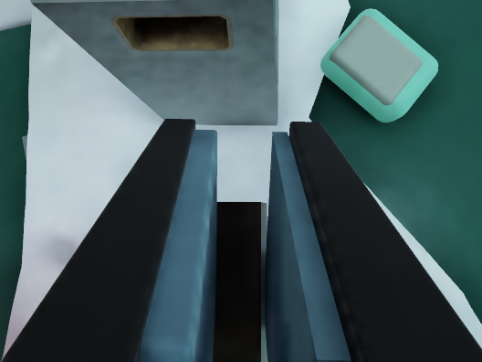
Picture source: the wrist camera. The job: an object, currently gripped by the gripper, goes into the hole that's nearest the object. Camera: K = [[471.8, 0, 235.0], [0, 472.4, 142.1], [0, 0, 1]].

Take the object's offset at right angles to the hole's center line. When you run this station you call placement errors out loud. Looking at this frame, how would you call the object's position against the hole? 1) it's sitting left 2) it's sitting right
2
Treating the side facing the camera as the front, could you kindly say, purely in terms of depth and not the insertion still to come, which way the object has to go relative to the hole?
Toward the front
